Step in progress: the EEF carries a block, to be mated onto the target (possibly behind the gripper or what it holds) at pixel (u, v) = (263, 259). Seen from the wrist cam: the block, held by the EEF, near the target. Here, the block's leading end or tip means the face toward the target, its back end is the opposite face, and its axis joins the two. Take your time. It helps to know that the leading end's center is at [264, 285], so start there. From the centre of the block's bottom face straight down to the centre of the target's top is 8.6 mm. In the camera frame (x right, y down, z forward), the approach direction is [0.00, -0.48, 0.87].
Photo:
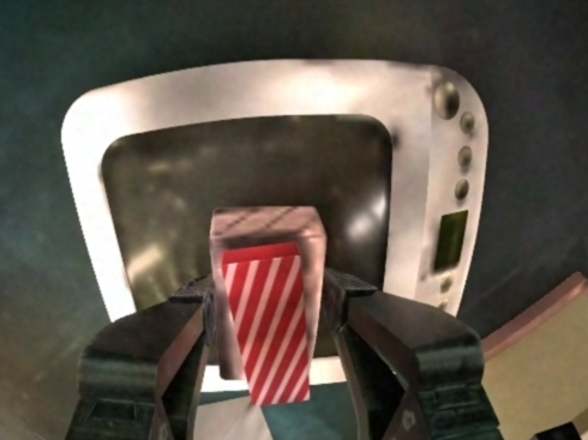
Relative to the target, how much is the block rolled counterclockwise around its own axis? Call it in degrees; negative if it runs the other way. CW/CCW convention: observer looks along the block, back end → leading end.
-5
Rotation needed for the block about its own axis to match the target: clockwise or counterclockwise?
counterclockwise
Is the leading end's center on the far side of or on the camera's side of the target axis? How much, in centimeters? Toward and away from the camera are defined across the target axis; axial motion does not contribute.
far side, 0.73 cm
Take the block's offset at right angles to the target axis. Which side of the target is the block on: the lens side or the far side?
the far side
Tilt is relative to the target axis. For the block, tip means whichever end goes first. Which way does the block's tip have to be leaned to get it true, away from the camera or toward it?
Away
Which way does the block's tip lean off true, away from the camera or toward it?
Toward
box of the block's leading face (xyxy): [212, 205, 319, 346]
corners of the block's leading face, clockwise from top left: [212, 205], [319, 205], [303, 345], [221, 346]
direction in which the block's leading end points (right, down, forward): [-0.01, -0.57, 0.82]
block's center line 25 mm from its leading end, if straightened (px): [267, 323]
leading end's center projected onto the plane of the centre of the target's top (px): [263, 274]
